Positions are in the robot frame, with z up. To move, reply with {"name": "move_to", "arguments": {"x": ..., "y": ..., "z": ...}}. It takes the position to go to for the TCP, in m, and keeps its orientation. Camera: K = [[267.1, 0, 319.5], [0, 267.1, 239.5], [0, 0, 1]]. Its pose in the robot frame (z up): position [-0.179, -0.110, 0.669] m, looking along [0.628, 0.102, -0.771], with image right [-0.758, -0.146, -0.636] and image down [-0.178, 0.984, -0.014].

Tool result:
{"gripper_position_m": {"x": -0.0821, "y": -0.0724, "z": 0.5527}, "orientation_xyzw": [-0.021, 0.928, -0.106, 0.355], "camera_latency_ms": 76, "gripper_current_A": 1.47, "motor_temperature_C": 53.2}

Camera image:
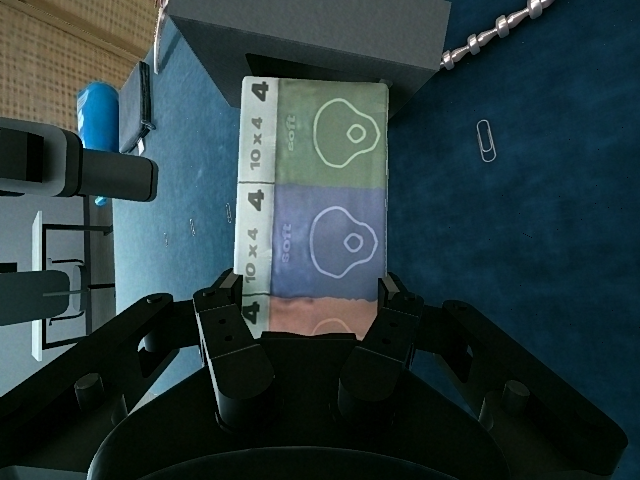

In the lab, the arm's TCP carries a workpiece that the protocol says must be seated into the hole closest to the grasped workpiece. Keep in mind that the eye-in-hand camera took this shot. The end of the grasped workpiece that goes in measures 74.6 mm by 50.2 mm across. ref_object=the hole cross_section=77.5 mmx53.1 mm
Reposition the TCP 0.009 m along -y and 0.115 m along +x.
{"name": "move_to", "arguments": {"x": 0.0329, "y": -0.0814, "z": 0.5527}}
